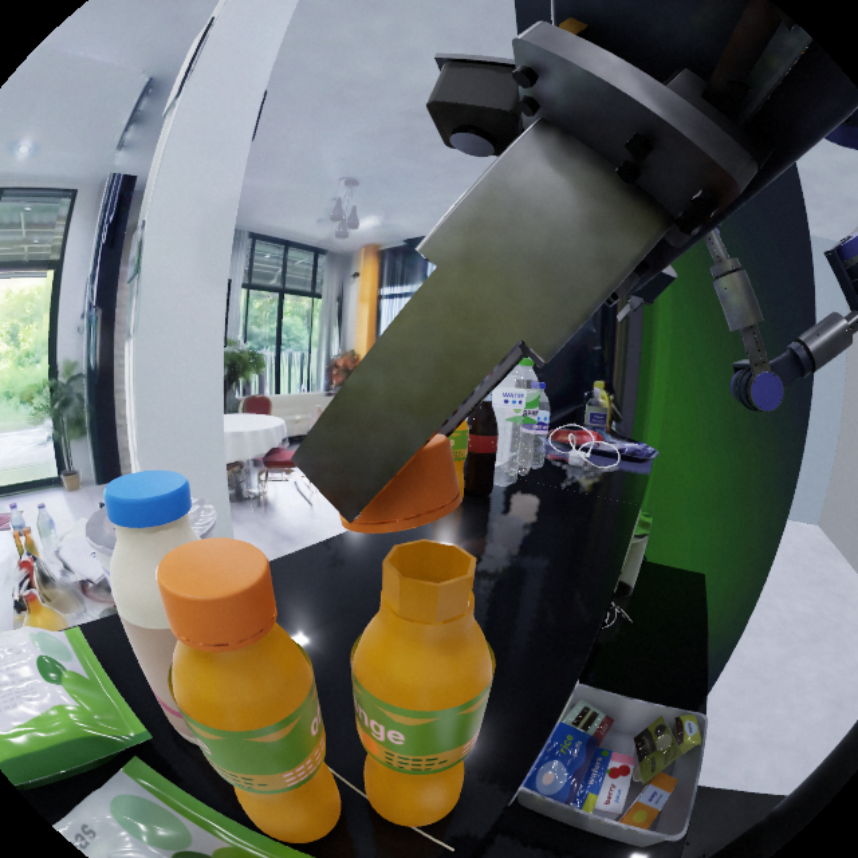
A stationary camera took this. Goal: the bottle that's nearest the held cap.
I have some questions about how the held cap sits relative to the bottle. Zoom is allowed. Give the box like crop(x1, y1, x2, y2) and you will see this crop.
crop(270, 390, 520, 640)
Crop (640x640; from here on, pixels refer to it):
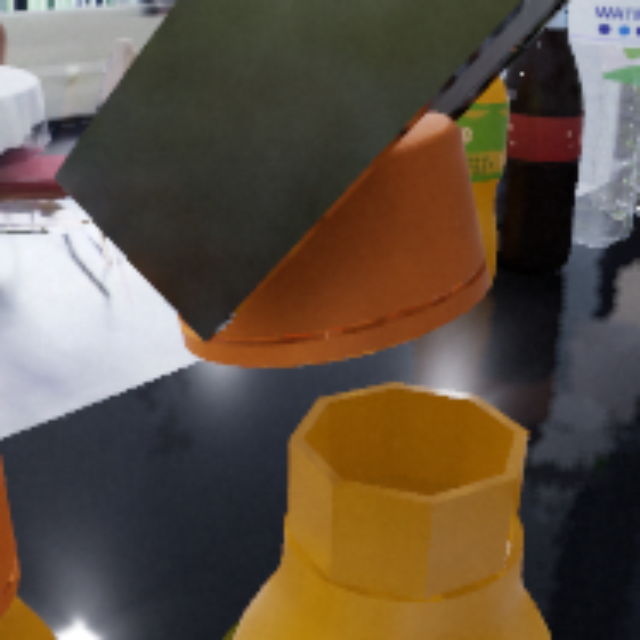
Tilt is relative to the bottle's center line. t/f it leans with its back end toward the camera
false
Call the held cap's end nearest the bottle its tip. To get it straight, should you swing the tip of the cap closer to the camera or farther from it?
farther
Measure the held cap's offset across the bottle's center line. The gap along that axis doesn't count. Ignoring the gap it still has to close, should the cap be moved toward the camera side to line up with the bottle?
No
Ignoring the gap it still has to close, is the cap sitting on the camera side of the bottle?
Yes
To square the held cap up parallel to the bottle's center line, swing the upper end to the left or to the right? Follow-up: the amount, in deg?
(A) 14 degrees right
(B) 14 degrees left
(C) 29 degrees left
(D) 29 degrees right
A
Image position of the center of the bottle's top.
(411, 436)
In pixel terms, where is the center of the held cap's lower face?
(336, 310)
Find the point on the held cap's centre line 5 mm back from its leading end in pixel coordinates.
(326, 265)
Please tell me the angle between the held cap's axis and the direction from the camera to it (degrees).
73 degrees
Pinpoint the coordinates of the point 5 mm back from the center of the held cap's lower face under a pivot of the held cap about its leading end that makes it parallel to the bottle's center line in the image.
(338, 265)
